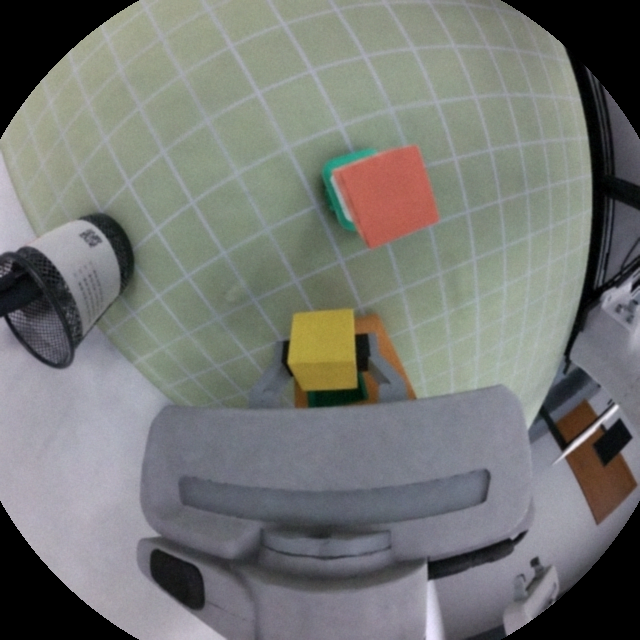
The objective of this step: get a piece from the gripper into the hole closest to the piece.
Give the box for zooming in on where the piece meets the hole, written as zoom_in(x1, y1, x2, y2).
zoom_in(270, 290, 430, 450)
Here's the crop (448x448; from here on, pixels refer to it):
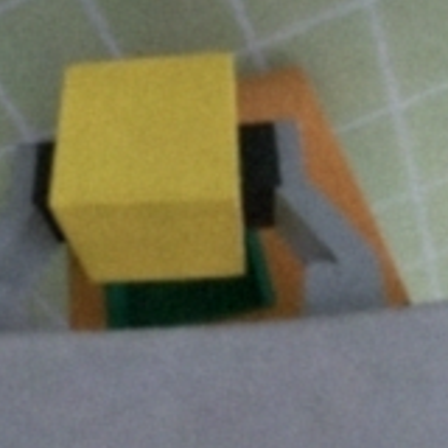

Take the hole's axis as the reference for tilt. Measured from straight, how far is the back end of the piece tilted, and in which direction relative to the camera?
16°, toward the camera

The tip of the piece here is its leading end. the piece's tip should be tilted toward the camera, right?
yes

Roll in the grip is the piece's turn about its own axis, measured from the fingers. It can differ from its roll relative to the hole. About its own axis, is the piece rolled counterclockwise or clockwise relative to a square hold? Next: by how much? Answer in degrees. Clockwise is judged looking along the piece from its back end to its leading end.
Clockwise, 1°

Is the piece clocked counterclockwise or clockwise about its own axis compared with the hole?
Clockwise
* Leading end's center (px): (167,213)
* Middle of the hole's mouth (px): (181,262)
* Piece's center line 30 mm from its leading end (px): (149,140)
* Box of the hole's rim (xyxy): [104, 194, 271, 336]
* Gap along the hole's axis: 17.9 mm
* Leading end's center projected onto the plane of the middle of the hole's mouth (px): (181,262)
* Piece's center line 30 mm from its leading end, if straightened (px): (139,111)
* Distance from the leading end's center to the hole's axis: 0.1 mm
